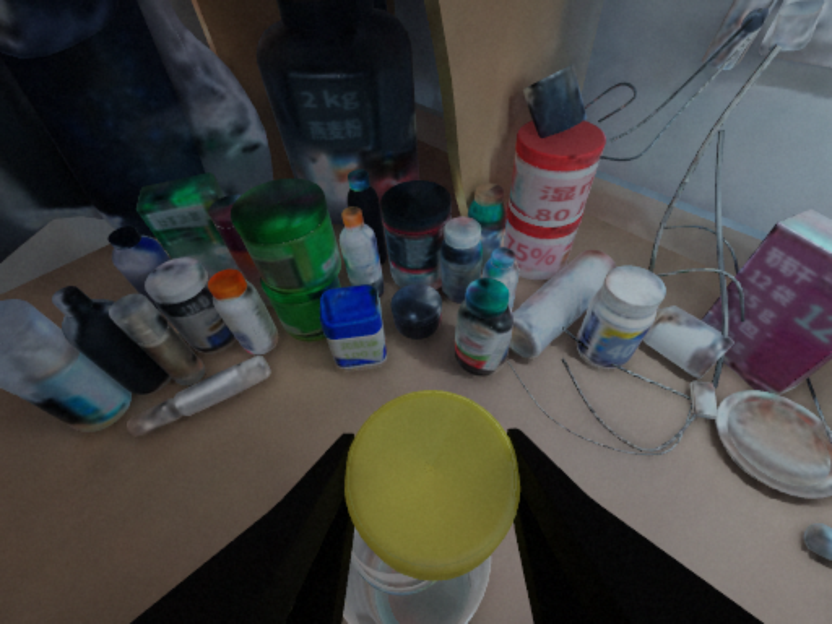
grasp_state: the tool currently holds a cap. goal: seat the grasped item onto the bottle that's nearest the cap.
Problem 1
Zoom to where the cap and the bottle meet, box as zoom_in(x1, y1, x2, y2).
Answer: zoom_in(240, 244, 620, 624)
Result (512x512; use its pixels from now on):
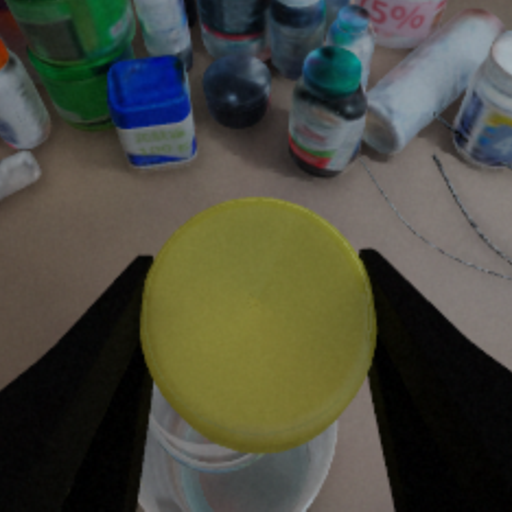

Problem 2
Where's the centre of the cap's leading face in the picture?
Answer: (258,328)

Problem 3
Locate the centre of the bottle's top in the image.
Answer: (209,353)

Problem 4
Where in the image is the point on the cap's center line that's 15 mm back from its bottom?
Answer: (256,306)

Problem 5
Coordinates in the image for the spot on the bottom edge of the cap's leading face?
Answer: (261,454)

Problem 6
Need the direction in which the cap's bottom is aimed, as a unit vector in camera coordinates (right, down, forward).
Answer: [0.04, 0.61, 0.79]

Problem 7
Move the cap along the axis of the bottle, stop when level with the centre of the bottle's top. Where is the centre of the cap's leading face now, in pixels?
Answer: (261,362)

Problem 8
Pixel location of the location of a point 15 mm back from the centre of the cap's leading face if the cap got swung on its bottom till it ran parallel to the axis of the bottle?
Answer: (255,302)

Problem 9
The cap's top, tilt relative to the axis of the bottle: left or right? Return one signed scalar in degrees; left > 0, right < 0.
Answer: -1

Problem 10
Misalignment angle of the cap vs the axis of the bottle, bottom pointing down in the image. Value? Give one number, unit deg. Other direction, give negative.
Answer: -3

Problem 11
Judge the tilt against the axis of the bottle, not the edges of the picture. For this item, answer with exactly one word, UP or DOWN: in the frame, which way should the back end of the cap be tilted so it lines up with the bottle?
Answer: UP

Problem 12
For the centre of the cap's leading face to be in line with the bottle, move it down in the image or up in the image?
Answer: up

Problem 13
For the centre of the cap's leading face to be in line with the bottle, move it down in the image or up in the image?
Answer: up

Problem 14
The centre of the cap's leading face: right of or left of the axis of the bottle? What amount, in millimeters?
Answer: right, 12.4 mm
